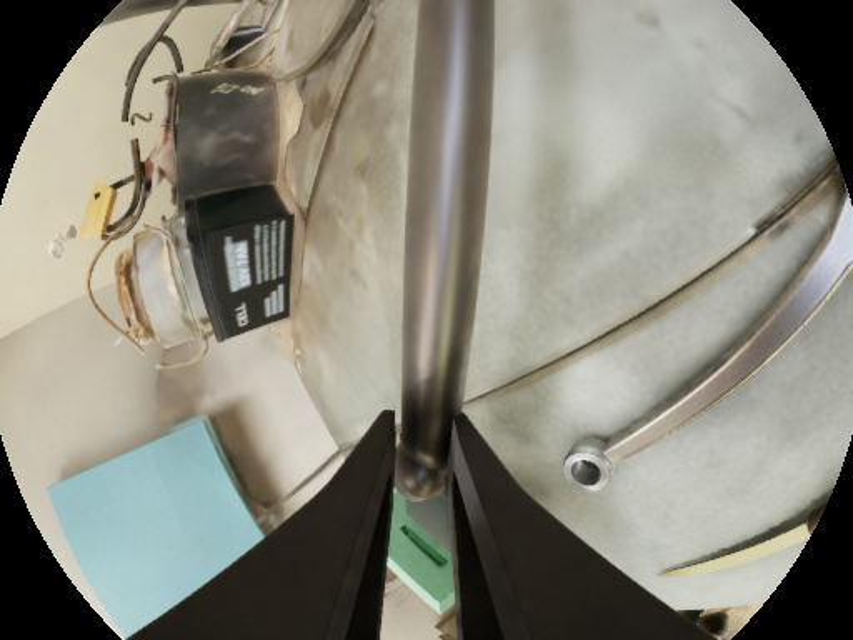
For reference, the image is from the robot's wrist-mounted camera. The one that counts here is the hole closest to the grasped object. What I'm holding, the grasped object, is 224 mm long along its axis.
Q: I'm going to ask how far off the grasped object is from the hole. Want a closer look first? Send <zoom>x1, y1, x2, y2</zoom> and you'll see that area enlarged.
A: <zoom>260, 340, 560, 640</zoom>
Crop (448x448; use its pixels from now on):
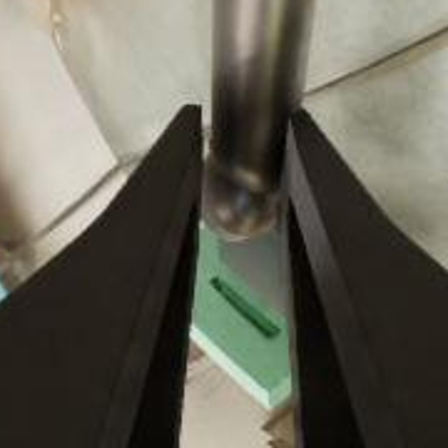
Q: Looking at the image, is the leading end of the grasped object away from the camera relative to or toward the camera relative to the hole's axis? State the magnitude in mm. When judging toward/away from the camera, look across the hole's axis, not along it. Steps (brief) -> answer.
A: Leading end at [254, 289], hole at [242, 307]
Gap along the axis ≈ 27.3 mm
Pushed straight in, it lands at [258, 321]
Its miss has a component of 16.4 px toward the camera
Scale that way ≈ 2.45 px/mm
Offset = 16.4 / 2.45 = 6.7 mm
Answer: Toward, 6.7 mm
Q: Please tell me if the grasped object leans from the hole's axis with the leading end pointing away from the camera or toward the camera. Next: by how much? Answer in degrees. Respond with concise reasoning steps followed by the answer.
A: If it were straight, the grasped object would be seen about 27° from end-on
It's seen about 26° from end-on
Its back end leans 27 - 26 = 1° toward the camera, so its leading end points away from the camera
Answer: Away, 1°
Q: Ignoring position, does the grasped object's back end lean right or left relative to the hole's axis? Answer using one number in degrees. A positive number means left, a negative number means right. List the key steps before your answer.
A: Leading end at [254, 289]
50 mm back along its center line: [262, 191]
If it were straight, that would be at [240, 189]
The difference has a component of 21.0 px right
At about 4.62 px/mm, that's 21.0 / 4.62 = 4.5 mm
Its back end leans asin(4.5 / 50) = 5° that way, so its leading end points left
Answer: -5
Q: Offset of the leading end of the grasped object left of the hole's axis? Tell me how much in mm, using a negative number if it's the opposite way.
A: -4.7
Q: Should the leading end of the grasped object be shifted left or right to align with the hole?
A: Left
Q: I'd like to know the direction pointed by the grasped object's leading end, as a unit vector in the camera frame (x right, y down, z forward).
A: [-0.03, 0.91, 0.41]
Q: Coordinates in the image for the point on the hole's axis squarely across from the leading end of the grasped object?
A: [235, 273]
